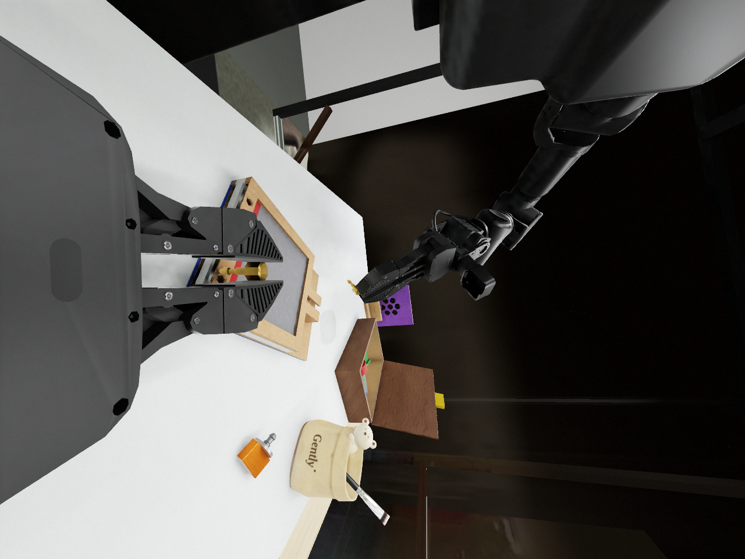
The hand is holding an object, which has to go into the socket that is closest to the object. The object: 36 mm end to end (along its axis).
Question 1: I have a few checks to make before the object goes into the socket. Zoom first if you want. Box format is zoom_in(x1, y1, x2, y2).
zoom_in(180, 230, 280, 330)
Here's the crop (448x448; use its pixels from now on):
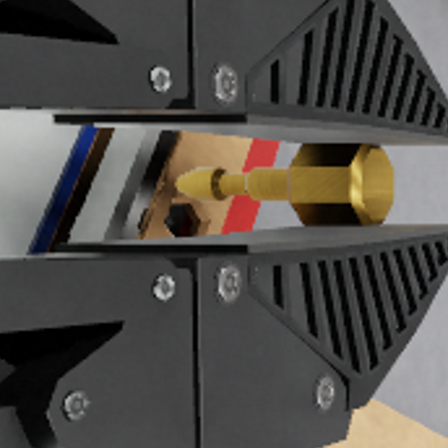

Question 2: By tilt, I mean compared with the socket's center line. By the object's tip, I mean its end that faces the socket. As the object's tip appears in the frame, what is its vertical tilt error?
Tip tilted up

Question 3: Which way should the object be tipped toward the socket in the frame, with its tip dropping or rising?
dropping

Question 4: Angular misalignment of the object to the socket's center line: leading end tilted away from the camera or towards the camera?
Towards

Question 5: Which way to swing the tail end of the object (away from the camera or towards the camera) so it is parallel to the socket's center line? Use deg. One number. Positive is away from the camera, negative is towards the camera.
-10

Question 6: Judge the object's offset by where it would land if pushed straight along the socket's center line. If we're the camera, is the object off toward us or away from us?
toward us

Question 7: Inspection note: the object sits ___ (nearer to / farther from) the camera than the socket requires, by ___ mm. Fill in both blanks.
Nearer to, 2 mm

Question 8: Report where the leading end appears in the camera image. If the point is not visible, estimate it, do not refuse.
[179, 184]

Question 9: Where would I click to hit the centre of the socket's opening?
[188, 221]

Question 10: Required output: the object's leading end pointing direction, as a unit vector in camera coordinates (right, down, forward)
[-1.00, 0.00, 0.03]

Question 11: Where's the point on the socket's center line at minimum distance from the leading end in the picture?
[192, 221]

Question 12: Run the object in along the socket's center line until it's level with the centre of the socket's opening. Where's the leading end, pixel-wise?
[174, 184]
